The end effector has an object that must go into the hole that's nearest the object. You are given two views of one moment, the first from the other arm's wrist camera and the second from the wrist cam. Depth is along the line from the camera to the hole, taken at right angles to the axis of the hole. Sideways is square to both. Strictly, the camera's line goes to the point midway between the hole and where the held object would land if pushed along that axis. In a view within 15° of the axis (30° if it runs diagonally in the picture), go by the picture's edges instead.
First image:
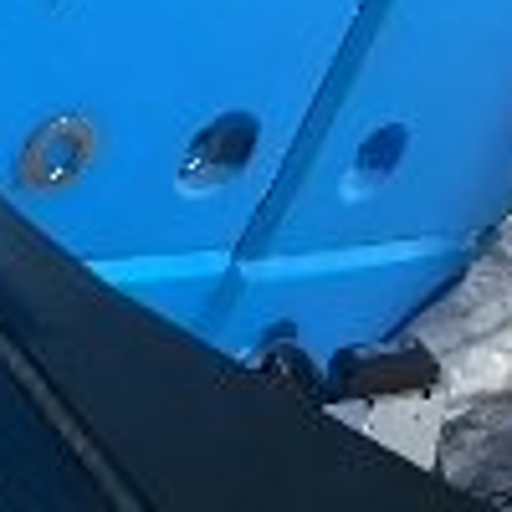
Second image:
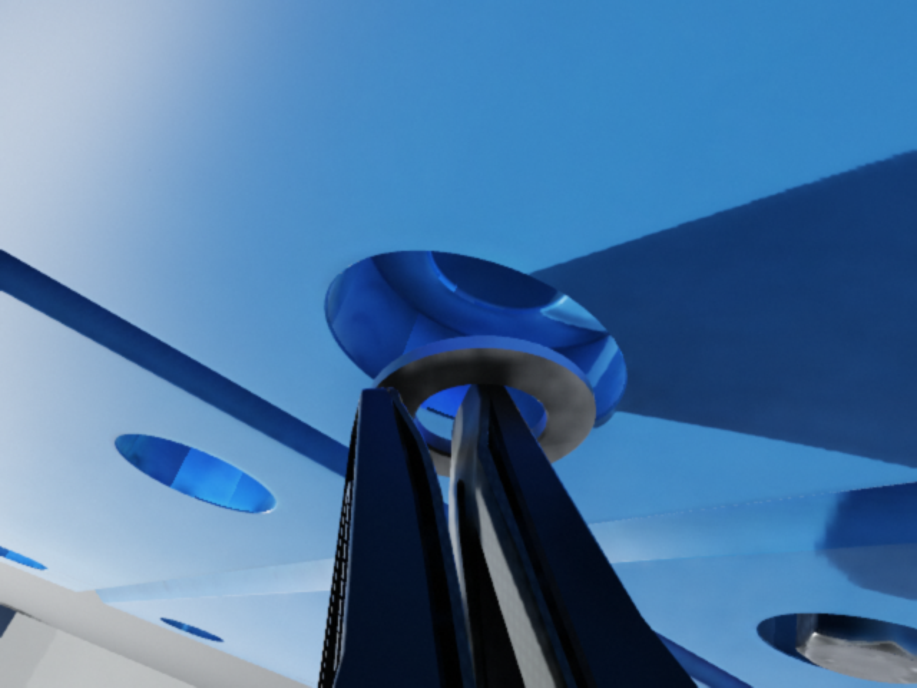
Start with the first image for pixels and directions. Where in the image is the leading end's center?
(265, 356)
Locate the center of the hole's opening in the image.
(265, 351)
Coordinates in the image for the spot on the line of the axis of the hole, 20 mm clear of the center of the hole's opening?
(288, 378)
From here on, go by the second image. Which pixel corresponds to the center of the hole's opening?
(469, 355)
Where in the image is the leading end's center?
(480, 407)
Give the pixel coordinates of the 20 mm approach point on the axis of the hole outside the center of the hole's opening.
(423, 494)
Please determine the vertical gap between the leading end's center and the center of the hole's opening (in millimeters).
5 mm
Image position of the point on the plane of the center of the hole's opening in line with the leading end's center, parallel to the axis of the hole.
(489, 377)
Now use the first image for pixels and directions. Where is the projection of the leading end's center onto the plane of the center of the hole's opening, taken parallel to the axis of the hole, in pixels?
(260, 350)
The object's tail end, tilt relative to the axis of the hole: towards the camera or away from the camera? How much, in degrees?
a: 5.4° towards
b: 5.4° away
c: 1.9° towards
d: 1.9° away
d
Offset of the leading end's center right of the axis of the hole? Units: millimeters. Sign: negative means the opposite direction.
-1
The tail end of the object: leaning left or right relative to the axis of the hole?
Left
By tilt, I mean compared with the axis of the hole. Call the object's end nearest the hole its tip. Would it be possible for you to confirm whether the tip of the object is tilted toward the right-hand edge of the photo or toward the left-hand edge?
It is tilted toward the right-hand edge.
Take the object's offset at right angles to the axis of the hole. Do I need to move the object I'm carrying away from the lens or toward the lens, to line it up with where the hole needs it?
I need to move it away from the lens.
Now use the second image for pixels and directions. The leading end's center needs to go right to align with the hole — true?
No
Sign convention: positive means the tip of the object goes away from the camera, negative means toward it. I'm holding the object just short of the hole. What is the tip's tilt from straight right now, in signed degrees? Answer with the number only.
9.6
